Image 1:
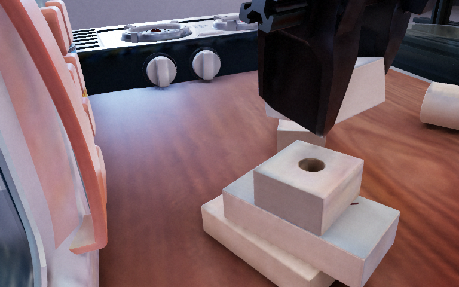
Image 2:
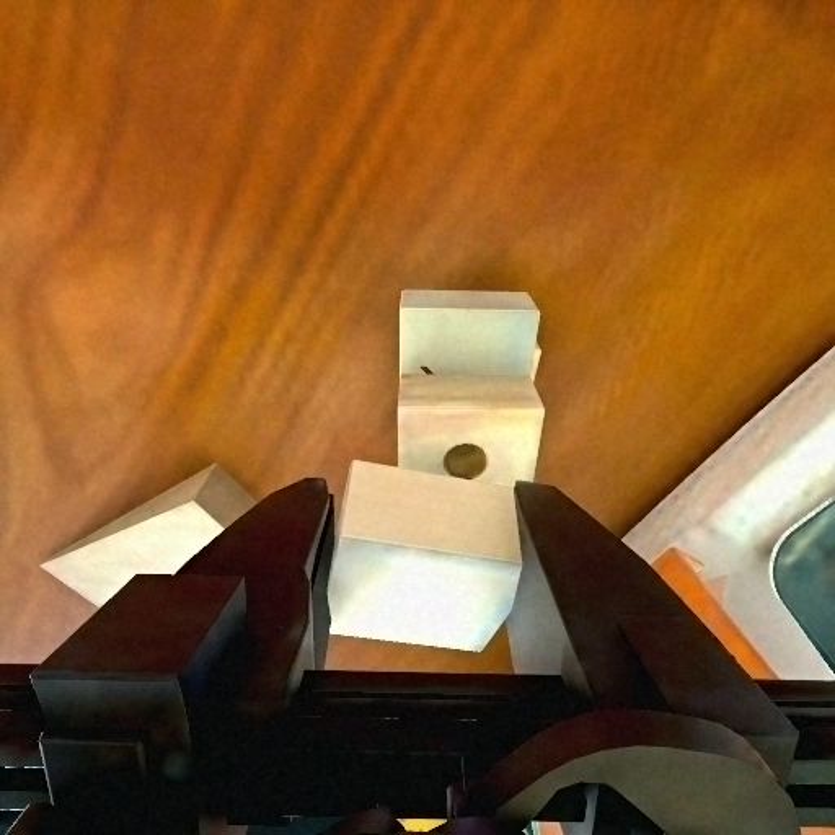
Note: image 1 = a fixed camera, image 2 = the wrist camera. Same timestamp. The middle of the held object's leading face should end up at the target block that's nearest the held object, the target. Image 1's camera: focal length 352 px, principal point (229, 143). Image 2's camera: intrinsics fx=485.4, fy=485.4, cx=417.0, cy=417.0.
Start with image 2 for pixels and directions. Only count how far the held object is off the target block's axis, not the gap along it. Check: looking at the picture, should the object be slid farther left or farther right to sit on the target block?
Farther right

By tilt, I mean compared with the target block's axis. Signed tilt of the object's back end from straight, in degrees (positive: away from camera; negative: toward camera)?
+10°

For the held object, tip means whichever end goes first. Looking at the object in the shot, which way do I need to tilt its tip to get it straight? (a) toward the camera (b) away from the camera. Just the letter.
b

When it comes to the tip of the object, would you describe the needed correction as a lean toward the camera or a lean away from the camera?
Away

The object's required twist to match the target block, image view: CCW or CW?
CCW

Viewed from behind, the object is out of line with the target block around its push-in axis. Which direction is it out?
Clockwise

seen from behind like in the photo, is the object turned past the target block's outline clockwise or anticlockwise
clockwise
